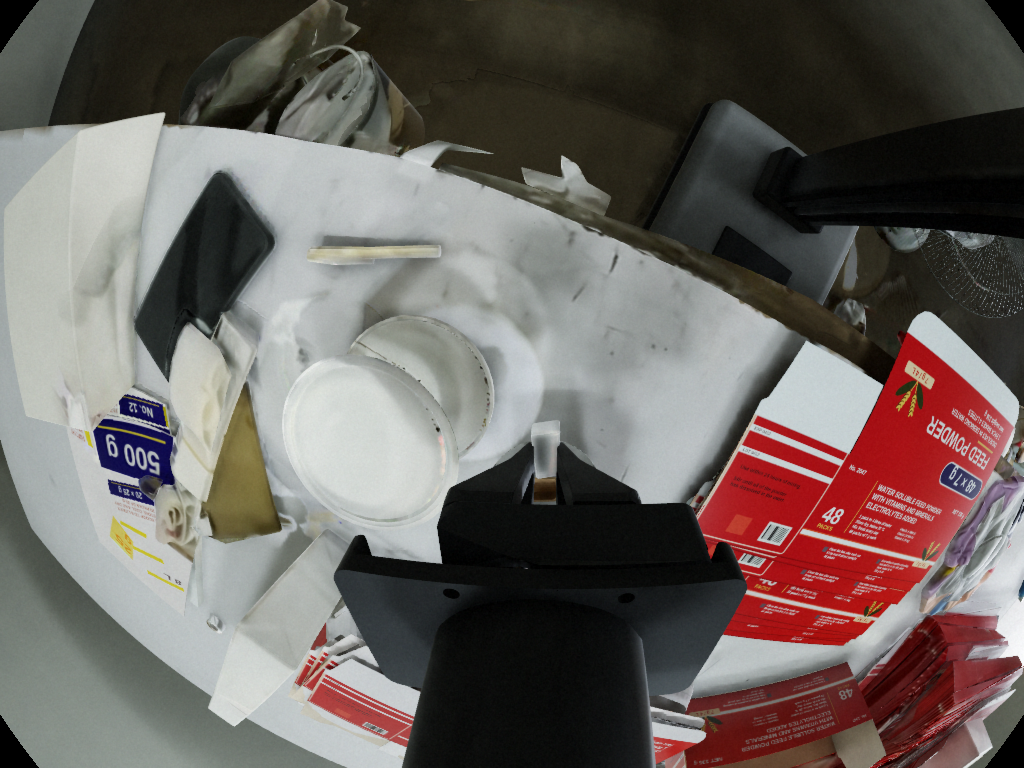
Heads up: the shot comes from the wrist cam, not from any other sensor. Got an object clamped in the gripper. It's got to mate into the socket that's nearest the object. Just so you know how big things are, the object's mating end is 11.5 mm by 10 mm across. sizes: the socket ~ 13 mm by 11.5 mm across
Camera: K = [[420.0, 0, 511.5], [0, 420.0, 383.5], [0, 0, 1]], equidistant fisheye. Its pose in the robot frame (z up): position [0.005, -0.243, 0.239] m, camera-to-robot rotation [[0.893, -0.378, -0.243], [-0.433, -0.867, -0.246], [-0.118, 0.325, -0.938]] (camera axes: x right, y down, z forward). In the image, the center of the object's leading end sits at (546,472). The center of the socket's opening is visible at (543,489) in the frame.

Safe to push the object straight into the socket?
No. Tilt the object's rear end 4 deg left and 21 deg toward the camera, pivoting on its leading end. Shift the object 0.24 cm left. Then guide it straight in.
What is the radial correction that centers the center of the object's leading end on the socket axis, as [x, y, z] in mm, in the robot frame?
[-2.3, 0.5, 0.6]
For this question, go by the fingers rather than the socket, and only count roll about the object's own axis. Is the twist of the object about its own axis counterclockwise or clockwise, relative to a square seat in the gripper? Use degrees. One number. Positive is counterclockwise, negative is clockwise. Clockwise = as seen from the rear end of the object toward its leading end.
+1
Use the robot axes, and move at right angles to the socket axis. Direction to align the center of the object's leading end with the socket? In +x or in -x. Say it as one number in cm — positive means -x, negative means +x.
+0.23
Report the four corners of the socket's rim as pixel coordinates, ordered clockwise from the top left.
(530,479), (556,479), (556,499), (529,500)
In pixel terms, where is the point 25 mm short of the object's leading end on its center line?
(544,429)
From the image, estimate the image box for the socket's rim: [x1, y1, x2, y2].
[529, 479, 556, 500]
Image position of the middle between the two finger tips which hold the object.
(545,454)
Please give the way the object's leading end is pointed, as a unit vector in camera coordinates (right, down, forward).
[0.07, 0.86, 0.51]
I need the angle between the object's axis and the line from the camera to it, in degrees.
47 deg
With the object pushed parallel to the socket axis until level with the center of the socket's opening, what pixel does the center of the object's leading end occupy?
(547,488)
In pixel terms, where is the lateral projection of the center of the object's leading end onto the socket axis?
(541,474)
